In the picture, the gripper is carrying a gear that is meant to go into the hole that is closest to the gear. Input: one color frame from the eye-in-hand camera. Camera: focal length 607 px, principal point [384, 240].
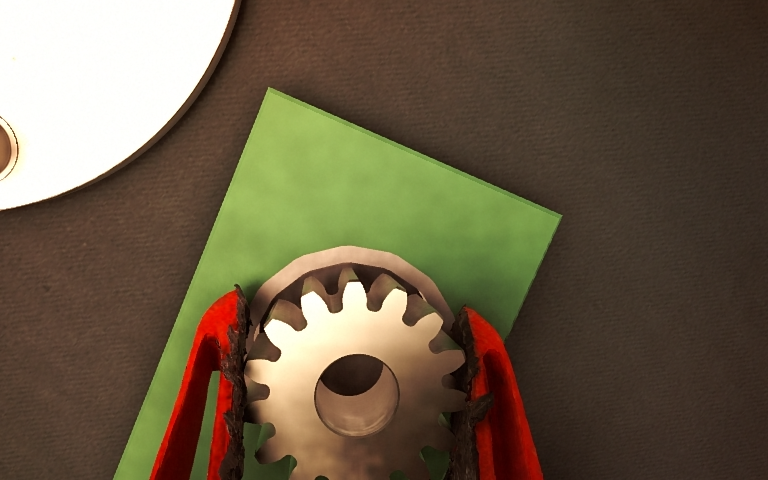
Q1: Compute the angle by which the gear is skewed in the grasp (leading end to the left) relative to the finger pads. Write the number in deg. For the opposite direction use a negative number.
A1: 1
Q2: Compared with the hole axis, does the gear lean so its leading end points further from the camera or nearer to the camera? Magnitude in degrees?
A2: Further, 6 degrees
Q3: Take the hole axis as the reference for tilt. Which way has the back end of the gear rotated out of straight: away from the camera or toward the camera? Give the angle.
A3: Toward the camera, 6°
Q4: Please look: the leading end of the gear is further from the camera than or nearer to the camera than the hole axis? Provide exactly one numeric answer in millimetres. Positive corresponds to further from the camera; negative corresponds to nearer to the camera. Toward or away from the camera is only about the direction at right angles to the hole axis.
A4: 0
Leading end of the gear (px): [350, 362]
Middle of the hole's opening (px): [349, 357]
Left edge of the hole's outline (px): [252, 374]
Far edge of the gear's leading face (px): [364, 454]
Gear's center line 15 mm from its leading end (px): [353, 380]
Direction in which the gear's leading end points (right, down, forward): [-0.11, -0.04, 0.99]
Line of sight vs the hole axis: 19 degrees
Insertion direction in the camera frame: [-0.11, -0.14, 0.98]
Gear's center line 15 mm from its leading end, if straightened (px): [354, 388]
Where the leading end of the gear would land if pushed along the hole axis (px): [349, 358]
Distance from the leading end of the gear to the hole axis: 0 mm
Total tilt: 6 degrees
